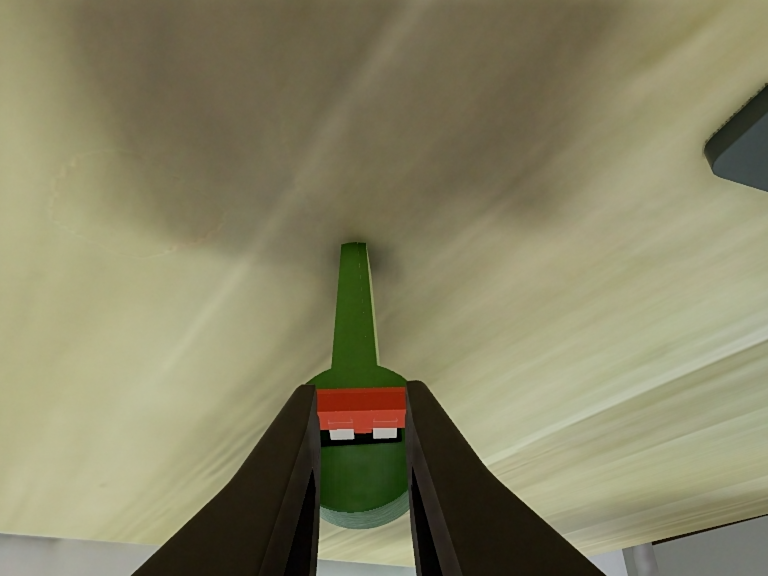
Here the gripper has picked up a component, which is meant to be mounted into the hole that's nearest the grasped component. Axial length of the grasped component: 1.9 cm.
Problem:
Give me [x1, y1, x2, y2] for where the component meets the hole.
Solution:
[250, 330, 460, 540]
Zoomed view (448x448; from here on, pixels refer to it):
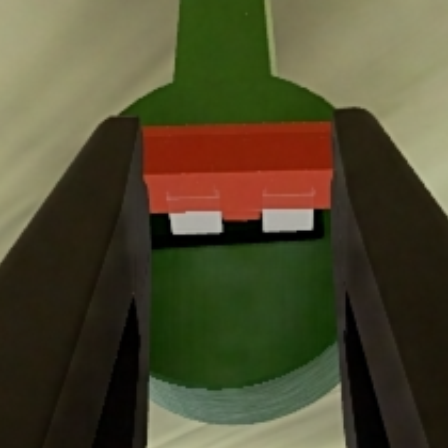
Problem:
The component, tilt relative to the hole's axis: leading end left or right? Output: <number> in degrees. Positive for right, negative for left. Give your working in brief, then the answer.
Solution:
Leading end at [242, 229]
10 mm back along its center line: [240, 189]
If it were straight, that would be at [231, 190]
The difference has a component of 8.9 px right
At about 11.08 px/mm, that's 8.9 / 11.08 = 0.8 mm
Its back end leans asin(0.8 / 10) = 5° that way, so its leading end points left
So: -5
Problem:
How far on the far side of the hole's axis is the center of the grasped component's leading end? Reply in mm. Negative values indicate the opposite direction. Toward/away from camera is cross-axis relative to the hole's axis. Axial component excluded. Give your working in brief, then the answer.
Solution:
Leading end at [242, 229], hole at [222, 216]
Gap along the axis ≈ 1.1 mm
Pushed straight in, it lands at [243, 233]
Its miss has a component of 22.7 px towards the camera
Scale that way ≈ 9.7 px/mm
Offset = 22.7 / 9.7 = 2.3 mm
So: -2.3
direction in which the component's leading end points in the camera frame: [-0.01, 0.56, 0.83]
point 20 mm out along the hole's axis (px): [195, 132]
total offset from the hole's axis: 2.8 mm
